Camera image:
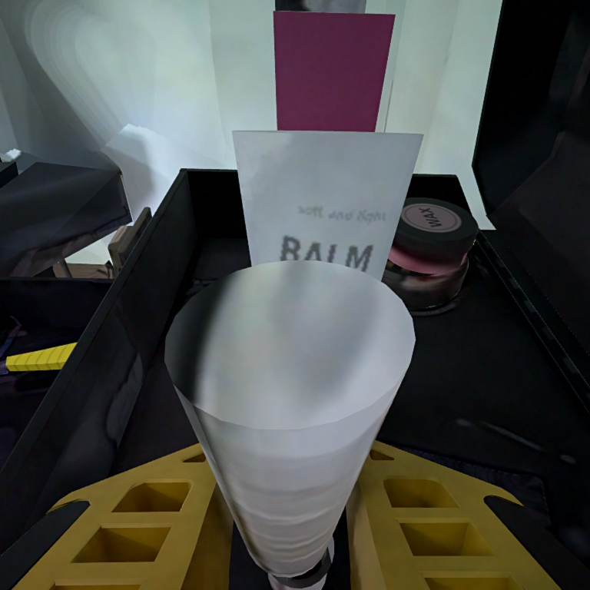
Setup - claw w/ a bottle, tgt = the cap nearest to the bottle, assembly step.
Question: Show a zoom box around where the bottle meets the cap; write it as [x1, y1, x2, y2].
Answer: [190, 370, 410, 590]
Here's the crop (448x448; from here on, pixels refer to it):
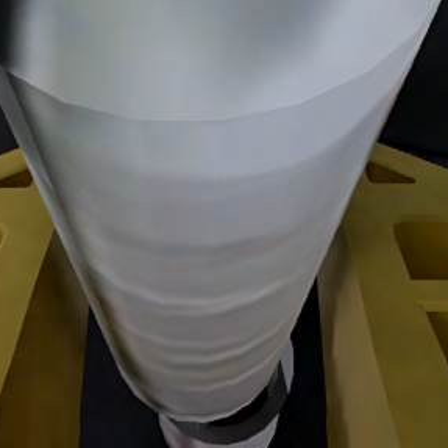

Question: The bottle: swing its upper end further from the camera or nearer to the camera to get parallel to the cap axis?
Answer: Further

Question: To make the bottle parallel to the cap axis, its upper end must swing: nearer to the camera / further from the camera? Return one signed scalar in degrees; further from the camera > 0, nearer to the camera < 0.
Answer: 4

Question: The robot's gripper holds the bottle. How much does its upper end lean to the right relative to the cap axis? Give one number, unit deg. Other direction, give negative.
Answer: 0

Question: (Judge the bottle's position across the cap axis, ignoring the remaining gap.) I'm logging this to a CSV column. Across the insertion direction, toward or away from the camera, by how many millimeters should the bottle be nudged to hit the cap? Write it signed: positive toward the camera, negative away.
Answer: -1.9

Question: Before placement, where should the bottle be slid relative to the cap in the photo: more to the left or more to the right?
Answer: It should be slid more to the right.

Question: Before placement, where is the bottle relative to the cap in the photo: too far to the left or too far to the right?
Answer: It's too far to the left.
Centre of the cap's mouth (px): (220, 356)
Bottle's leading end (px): (195, 362)
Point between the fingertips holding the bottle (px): (204, 160)
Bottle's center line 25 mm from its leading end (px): (197, 311)
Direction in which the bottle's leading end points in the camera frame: [-0.02, 0.72, 0.69]
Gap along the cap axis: 3.0 mm
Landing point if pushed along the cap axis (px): (195, 368)
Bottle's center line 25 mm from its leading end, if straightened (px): (196, 299)
